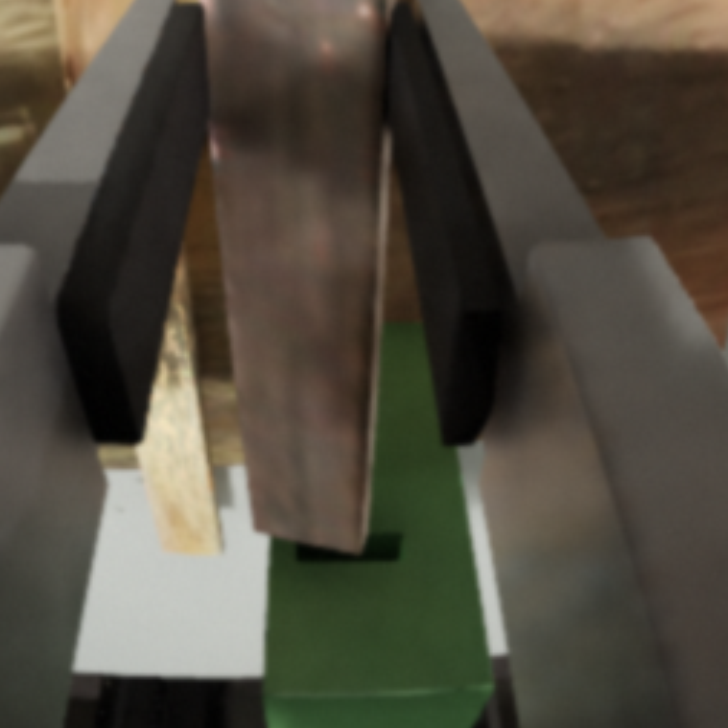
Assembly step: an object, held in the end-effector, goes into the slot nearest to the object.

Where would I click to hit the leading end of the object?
(310, 532)

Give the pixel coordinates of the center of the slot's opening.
(350, 547)

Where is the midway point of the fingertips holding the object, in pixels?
(295, 54)

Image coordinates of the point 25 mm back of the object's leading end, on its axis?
(307, 450)

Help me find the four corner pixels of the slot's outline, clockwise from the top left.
(296, 534), (403, 532), (405, 560), (295, 562)

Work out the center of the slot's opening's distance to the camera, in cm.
15.4 cm

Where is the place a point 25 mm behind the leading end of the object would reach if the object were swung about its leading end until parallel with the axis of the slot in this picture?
(310, 449)

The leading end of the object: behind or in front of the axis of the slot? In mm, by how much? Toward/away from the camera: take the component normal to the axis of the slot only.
In front, 2.8 mm

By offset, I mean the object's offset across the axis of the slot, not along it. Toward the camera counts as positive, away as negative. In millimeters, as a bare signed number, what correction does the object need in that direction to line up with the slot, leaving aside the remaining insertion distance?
-2.8

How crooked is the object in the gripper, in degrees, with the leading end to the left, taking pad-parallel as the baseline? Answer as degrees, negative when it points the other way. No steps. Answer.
0

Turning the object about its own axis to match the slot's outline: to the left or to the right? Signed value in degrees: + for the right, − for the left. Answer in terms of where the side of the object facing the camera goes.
15

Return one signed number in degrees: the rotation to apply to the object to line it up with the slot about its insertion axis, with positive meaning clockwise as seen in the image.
-15

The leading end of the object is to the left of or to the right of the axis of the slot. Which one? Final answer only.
Left

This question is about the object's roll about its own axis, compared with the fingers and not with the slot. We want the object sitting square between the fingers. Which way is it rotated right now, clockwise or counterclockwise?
Right now it's rotated clockwise, by 16°.

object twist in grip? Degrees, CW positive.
+16°
